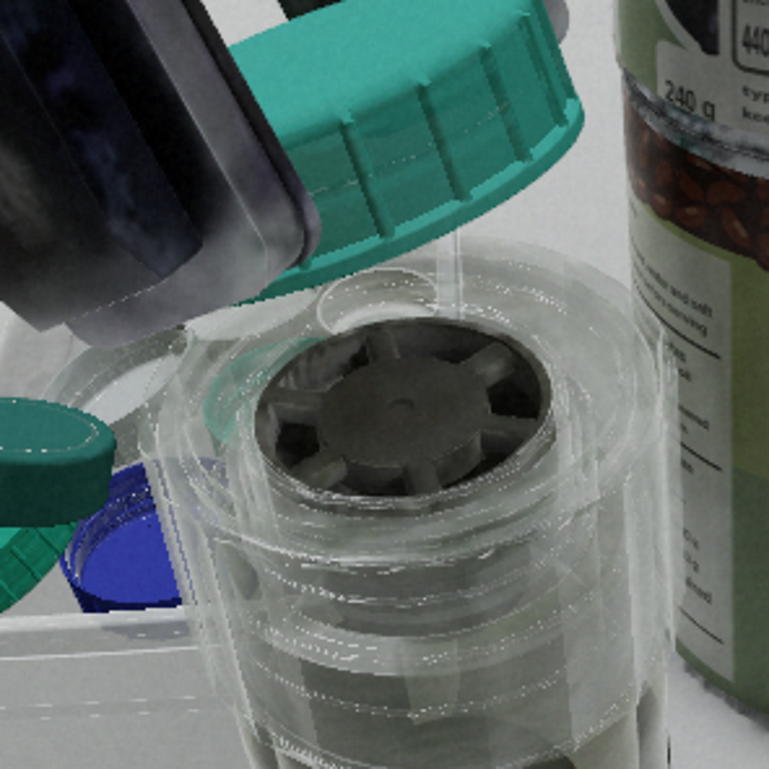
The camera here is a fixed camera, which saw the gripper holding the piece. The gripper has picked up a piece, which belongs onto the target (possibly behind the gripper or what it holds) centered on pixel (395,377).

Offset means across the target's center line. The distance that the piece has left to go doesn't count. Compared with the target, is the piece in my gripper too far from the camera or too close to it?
It's too far from the camera.
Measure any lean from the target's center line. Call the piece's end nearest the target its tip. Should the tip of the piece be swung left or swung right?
It should be swung left.
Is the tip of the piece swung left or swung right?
It's swung right.
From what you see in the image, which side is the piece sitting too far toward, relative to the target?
The left
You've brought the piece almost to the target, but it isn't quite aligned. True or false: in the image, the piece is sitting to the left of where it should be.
True
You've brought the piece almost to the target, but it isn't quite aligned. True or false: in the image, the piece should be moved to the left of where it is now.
False
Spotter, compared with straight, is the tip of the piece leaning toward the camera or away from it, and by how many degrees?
Toward the camera, 14°
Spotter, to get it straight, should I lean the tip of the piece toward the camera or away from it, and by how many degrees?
Away from the camera, 14°
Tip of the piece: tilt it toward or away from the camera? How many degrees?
Away, 14°
